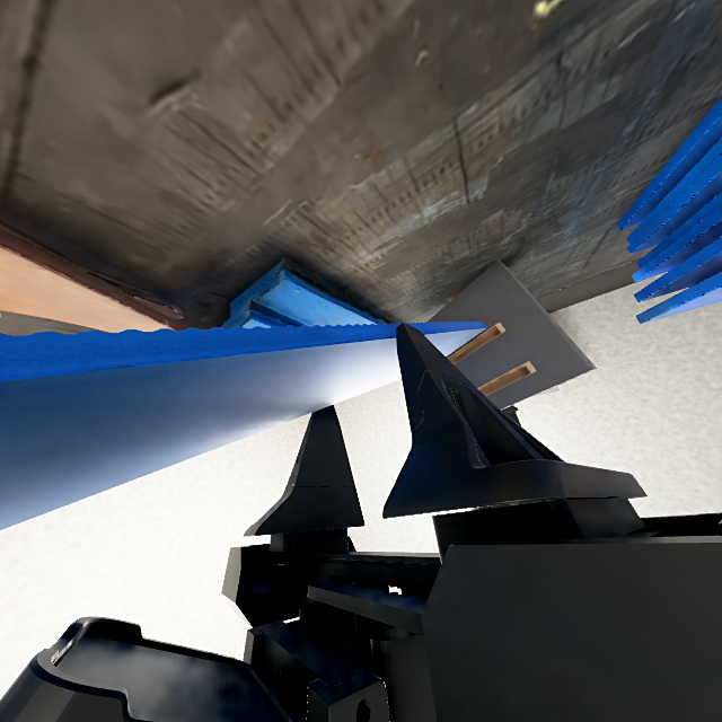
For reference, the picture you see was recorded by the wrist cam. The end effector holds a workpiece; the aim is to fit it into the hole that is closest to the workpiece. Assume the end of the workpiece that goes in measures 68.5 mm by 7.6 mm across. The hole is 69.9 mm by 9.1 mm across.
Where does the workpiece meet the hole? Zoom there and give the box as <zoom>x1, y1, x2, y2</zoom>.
<zoom>150, 110, 570, 530</zoom>
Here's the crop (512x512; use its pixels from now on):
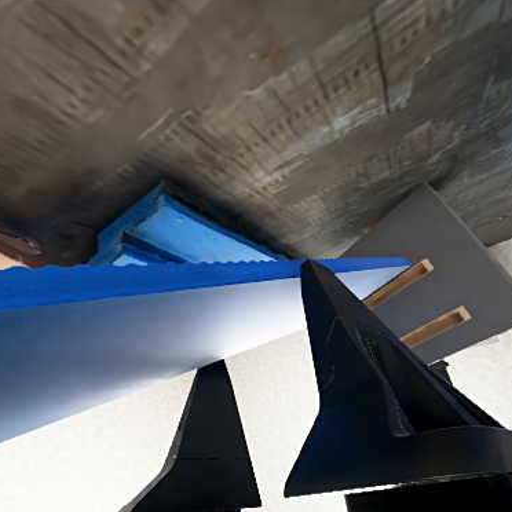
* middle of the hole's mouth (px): (387, 291)
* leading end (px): (370, 287)
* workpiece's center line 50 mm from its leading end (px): (341, 295)
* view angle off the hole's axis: 25°
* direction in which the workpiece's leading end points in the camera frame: [0.68, -0.15, 0.72]
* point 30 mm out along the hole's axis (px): (370, 290)
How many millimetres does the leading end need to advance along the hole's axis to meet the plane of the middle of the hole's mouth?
Hard to tell from this far: probably 12 to 40 mm. A closer look would settle it.
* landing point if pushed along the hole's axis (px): (387, 289)
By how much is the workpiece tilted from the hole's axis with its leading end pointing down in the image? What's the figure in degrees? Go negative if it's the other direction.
-8
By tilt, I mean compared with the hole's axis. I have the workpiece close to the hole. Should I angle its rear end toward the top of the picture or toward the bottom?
Top
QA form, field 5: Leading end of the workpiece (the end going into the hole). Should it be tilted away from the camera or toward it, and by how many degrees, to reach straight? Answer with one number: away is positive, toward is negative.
-7°
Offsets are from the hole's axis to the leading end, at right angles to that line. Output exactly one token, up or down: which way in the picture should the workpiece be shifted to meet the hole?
down
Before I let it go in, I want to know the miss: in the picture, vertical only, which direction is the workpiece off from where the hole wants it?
Up
